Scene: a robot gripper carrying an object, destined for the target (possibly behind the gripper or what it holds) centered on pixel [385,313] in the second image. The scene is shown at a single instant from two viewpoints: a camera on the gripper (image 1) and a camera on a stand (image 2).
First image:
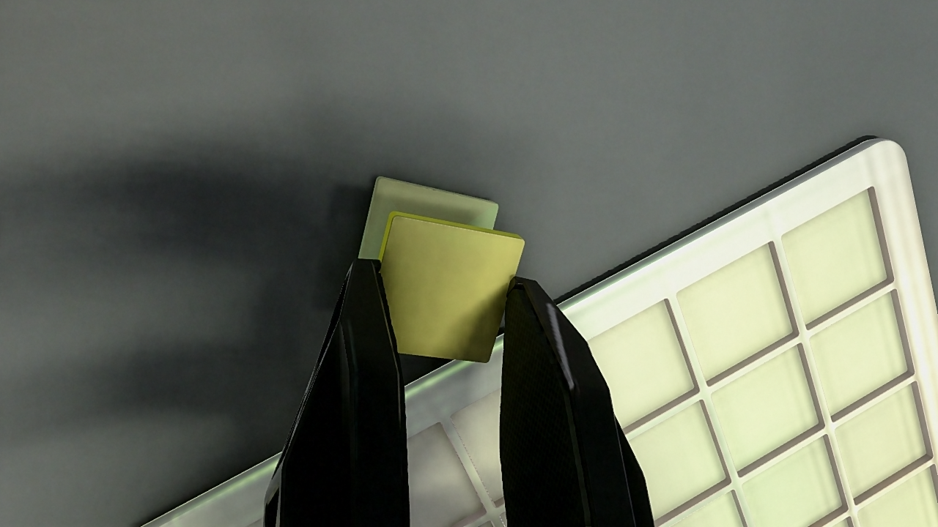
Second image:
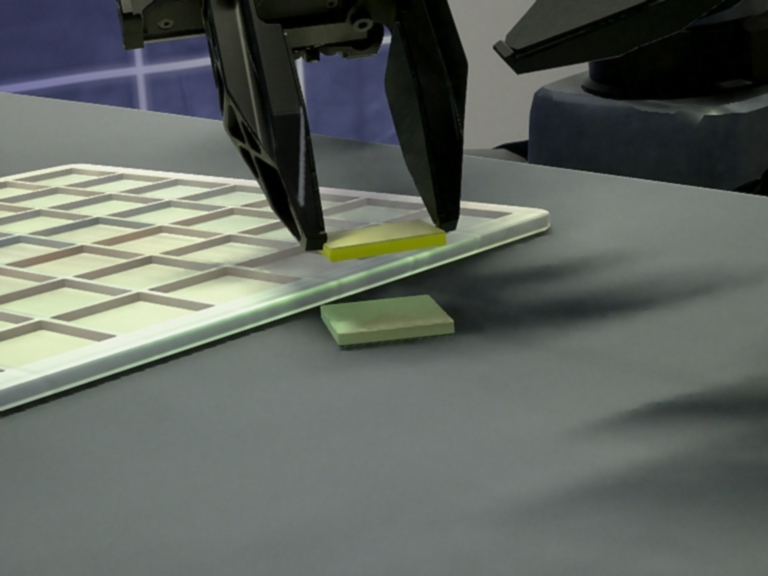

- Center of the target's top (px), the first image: (426, 252)
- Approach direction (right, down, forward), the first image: [-0.28, -0.25, 0.93]

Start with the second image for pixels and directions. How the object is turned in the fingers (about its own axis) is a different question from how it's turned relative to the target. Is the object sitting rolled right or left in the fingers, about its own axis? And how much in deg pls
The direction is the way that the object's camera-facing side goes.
Left, 0.2 degrees
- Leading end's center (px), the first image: (439, 287)
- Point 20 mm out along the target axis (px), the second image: (380, 228)

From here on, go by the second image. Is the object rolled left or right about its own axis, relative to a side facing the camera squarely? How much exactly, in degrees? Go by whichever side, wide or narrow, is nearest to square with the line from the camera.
Right, 10.0 degrees
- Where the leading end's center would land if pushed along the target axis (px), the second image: (382, 309)

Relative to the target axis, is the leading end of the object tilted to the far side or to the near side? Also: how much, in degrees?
Near side, 4.0 degrees

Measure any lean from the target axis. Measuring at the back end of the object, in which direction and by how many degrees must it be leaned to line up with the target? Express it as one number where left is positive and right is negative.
-3.6°

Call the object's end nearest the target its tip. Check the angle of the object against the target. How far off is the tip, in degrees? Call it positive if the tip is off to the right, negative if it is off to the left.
+3.6°
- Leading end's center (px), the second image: (378, 246)
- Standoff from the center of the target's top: 15.1 mm
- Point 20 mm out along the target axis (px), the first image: (450, 277)

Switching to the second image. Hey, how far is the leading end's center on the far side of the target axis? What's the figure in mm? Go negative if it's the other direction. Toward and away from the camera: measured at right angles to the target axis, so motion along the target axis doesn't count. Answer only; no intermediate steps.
3.4
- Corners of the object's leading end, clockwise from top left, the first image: (390, 210), (520, 234), (483, 356), (357, 341)

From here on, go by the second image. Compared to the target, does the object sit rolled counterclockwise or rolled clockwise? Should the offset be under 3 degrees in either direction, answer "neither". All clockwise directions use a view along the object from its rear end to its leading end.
neither
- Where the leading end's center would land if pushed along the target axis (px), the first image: (422, 267)

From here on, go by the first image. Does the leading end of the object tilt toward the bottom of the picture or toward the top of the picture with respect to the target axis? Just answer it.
Up

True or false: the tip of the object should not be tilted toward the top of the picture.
True
